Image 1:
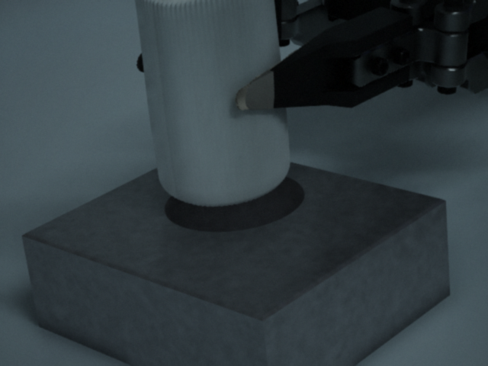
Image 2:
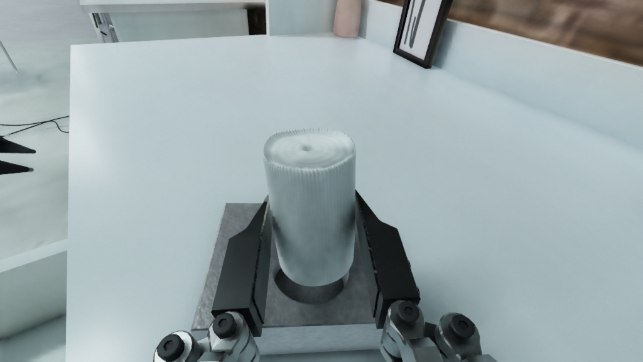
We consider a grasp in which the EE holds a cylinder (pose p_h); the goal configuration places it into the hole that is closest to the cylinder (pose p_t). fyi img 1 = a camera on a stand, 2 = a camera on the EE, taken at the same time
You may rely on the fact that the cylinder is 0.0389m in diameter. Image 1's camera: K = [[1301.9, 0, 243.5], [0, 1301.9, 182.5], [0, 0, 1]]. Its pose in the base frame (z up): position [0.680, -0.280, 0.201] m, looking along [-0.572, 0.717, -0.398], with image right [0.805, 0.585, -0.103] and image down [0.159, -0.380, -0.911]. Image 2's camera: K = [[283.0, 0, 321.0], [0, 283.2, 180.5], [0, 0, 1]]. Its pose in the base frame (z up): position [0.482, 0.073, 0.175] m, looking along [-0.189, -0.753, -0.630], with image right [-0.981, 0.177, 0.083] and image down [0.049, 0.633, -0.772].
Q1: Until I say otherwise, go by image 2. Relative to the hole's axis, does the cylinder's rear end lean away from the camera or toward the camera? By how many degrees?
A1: away, 5.1 degrees
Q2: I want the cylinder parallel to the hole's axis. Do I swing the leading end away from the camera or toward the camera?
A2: away
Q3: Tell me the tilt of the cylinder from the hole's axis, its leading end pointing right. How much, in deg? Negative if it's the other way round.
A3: 7.3
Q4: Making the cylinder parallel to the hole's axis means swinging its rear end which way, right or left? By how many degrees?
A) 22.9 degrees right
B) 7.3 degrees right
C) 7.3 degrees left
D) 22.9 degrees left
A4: B
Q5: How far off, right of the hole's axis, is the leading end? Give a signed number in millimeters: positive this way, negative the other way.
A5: 2.2
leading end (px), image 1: (225, 174)
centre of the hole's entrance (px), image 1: (234, 200)
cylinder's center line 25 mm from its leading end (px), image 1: (216, 98)
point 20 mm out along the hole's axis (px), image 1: (226, 136)
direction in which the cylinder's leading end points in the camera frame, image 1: [0.09, 0.84, 0.53]
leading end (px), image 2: (316, 256)
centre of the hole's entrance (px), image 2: (311, 265)
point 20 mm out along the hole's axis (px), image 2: (313, 241)
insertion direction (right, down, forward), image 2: [-0.08, 0.77, 0.63]
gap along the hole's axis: 8.0 mm
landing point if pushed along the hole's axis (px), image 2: (315, 265)
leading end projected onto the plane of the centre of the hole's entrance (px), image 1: (228, 199)
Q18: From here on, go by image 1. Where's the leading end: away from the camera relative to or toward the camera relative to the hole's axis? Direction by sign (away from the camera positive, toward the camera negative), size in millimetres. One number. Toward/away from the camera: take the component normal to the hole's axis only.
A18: 1.4
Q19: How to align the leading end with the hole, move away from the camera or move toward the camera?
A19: toward
